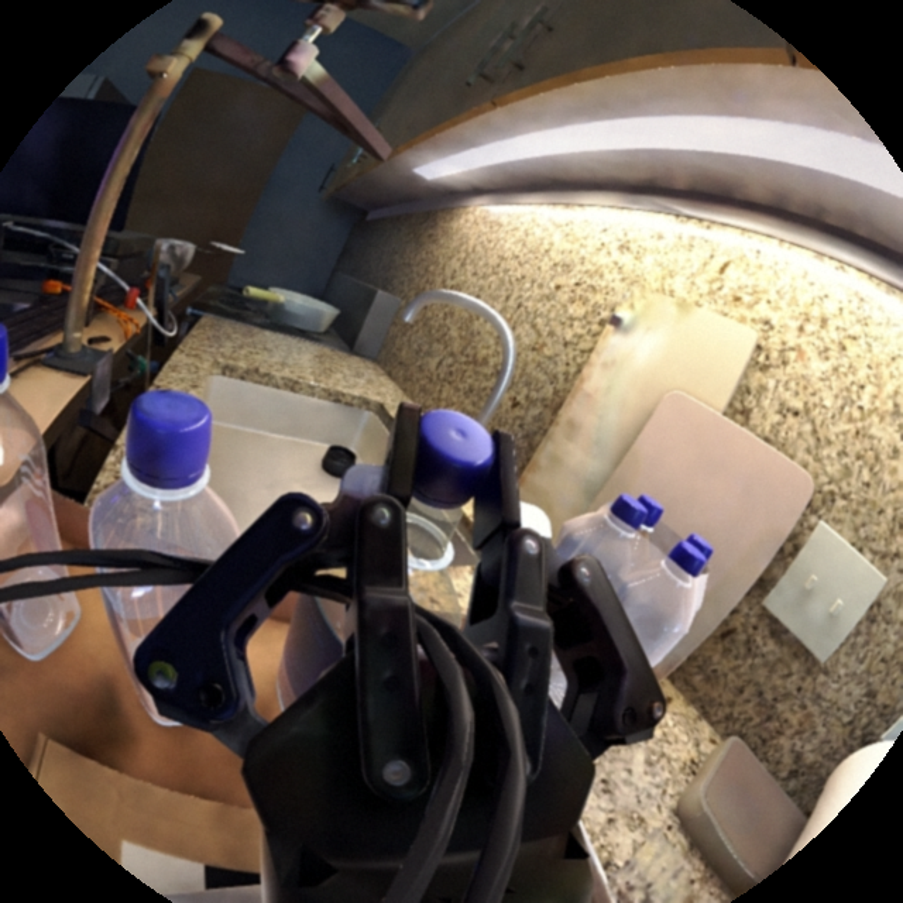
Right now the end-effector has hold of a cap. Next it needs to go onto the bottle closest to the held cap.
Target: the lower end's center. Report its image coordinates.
(435, 478)

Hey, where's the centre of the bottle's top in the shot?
(434, 501)

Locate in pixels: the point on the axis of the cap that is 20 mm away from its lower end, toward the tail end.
(456, 438)

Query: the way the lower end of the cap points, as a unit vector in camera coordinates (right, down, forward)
[-0.37, 0.70, 0.61]

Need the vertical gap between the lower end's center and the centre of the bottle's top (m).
0.0077 m

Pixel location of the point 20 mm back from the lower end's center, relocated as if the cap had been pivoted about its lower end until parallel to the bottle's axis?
(460, 430)

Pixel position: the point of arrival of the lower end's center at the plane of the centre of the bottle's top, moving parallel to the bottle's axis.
(427, 495)

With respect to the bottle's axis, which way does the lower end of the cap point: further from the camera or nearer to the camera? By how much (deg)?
further, 19°

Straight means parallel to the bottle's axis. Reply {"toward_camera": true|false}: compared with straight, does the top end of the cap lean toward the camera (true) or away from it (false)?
{"toward_camera": true}

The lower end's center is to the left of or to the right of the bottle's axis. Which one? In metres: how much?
left, 0.0034 m
